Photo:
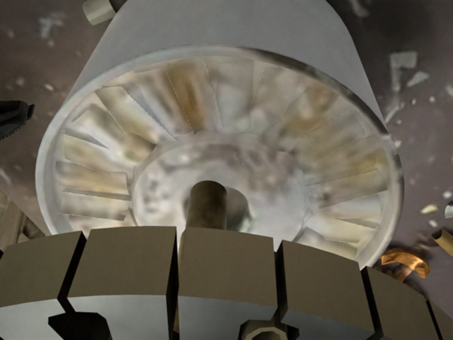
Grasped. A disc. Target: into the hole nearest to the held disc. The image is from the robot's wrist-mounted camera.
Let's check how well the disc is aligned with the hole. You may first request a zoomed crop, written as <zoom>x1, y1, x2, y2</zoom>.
<zoom>100, 90, 310, 300</zoom>
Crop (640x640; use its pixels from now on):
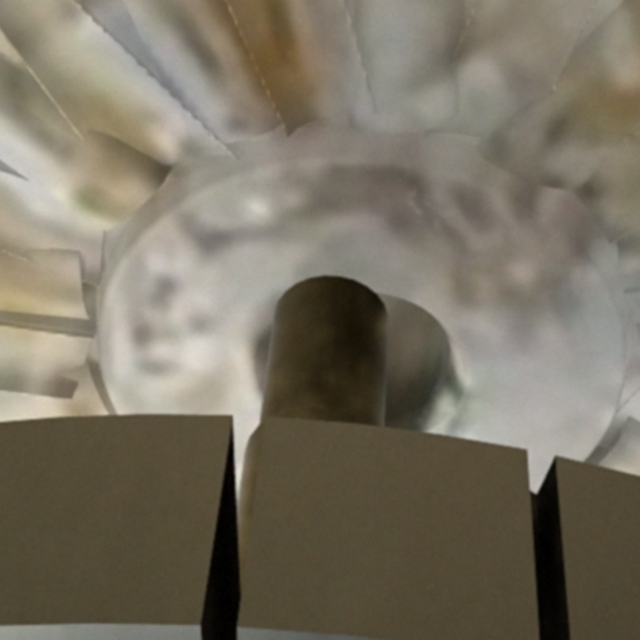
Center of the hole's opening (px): (360, 372)
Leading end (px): (331, 317)
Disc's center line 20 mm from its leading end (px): (320, 444)
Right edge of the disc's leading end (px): (388, 322)
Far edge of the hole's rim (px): (353, 444)
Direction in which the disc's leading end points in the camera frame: [0.03, -0.62, 0.78]
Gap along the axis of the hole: 3.3 mm
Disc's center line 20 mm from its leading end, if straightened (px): (318, 445)
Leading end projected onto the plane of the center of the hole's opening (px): (333, 299)
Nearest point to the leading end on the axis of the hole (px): (358, 391)
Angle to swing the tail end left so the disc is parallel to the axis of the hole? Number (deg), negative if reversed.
0.6
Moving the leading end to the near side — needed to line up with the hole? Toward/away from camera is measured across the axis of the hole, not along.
No
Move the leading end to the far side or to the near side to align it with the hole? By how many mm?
11.4 mm to the far side
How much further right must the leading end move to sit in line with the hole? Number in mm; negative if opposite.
4.0
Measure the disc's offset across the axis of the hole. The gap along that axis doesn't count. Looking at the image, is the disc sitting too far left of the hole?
Yes
